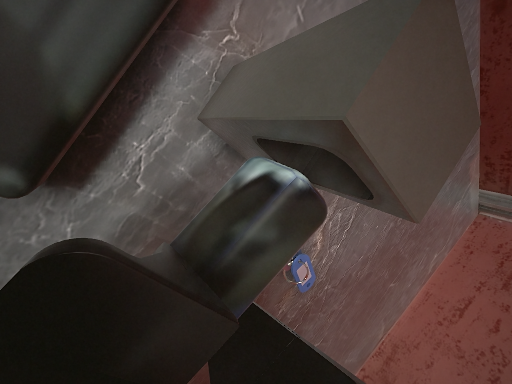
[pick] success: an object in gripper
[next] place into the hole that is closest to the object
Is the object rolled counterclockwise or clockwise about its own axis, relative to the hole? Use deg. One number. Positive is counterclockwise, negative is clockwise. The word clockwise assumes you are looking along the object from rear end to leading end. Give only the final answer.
4

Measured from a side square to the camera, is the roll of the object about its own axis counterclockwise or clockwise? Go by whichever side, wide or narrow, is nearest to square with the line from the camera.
Clockwise

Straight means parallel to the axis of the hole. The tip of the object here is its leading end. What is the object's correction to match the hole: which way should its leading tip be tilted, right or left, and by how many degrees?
Left, 9 degrees

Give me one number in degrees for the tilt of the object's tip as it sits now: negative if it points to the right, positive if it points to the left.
-9°

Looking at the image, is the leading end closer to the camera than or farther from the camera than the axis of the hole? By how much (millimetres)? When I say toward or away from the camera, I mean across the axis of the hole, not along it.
9 mm farther

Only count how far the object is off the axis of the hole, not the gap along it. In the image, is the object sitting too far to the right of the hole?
No

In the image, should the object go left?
No

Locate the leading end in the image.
(292,176)

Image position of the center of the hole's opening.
(307,166)

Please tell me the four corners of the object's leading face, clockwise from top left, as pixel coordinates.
(260,152), (303,169), (333,205), (285,180)

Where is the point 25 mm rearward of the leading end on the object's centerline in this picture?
(253,219)

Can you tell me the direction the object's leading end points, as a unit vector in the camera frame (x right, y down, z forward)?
[0.67, -0.74, 0.03]

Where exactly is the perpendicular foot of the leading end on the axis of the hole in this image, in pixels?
(301,176)

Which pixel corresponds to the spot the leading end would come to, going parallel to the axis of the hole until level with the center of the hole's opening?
(298,167)
